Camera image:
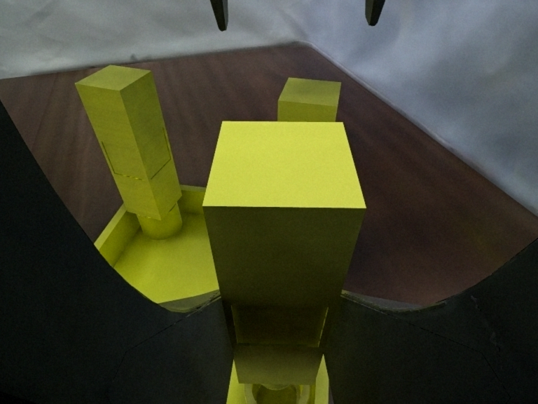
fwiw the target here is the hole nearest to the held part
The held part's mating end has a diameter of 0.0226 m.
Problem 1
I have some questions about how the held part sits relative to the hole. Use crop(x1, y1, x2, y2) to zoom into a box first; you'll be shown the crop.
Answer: crop(200, 244, 360, 404)
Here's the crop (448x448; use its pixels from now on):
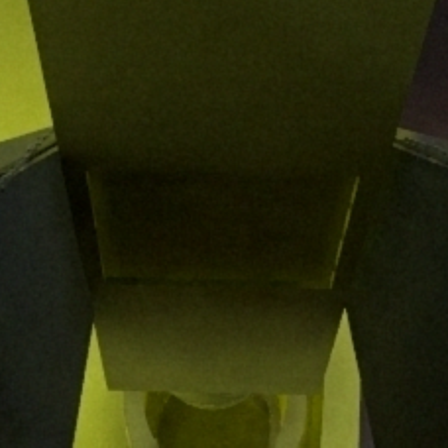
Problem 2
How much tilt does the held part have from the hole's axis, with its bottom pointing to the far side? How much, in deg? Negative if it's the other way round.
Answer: 1.3
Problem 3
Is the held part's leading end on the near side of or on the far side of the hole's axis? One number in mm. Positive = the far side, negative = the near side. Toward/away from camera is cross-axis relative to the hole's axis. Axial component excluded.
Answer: 5
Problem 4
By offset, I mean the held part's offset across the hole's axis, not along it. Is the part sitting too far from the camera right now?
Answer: Yes
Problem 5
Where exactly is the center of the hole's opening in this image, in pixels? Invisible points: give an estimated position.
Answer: (214, 394)
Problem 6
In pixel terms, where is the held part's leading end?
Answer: (212, 344)
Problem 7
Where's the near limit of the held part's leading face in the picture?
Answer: (209, 411)
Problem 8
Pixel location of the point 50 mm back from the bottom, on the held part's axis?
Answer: (217, 209)
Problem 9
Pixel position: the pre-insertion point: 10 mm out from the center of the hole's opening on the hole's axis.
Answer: (215, 373)
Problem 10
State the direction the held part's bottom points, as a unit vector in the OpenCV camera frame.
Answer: [0.00, 0.72, 0.70]
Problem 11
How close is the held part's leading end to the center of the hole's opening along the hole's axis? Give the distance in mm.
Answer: 9 mm
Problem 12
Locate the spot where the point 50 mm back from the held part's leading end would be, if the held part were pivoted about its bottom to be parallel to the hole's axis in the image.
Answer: (218, 201)
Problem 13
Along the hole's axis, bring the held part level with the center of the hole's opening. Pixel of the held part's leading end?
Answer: (211, 363)
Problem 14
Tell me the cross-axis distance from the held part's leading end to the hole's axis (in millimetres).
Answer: 5 mm
